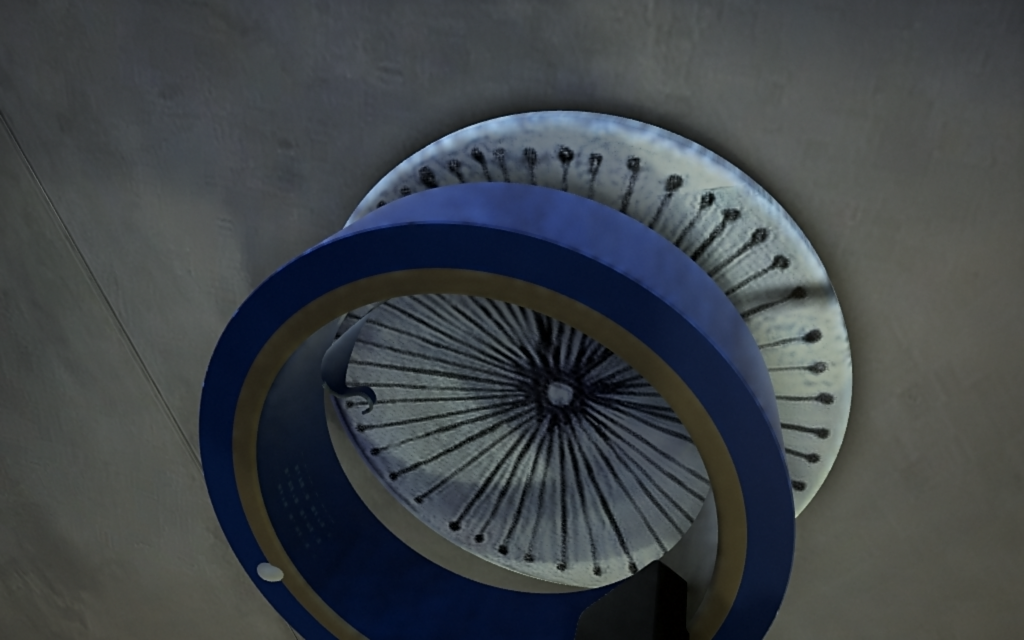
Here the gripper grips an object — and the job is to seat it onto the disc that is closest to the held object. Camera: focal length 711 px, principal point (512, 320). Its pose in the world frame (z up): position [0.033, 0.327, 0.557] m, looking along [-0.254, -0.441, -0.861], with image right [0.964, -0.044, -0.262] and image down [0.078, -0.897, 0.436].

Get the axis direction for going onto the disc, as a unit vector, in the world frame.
[0.00, 0.00, -1.00]
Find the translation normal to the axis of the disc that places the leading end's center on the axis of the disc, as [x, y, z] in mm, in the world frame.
[7.5, 4.0, 0.0]
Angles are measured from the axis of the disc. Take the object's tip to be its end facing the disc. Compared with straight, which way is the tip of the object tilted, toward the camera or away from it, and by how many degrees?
Away from the camera, 3.4°
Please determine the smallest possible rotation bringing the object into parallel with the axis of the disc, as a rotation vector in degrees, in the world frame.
[3, -1, 0]
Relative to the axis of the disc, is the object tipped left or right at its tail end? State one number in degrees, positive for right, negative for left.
0.1
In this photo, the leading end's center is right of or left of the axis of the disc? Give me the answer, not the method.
left
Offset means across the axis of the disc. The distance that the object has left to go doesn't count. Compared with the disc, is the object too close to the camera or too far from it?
Too far
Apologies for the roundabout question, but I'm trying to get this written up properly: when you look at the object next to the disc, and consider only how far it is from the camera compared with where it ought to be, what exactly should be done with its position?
Move it closer to the camera
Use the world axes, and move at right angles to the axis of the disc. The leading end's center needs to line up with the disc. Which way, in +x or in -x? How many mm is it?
+x, 7.5 mm
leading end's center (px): (507, 436)
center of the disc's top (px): (558, 391)
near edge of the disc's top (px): (670, 138)
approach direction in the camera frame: [0.26, -0.44, 0.86]
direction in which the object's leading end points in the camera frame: [0.24, -0.39, 0.89]
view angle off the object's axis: 35.5°
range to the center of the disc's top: 13.9 cm
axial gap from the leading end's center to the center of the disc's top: 11.1 mm
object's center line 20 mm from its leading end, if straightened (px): (474, 507)
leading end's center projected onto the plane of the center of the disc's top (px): (522, 404)
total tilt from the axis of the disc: 3.4°
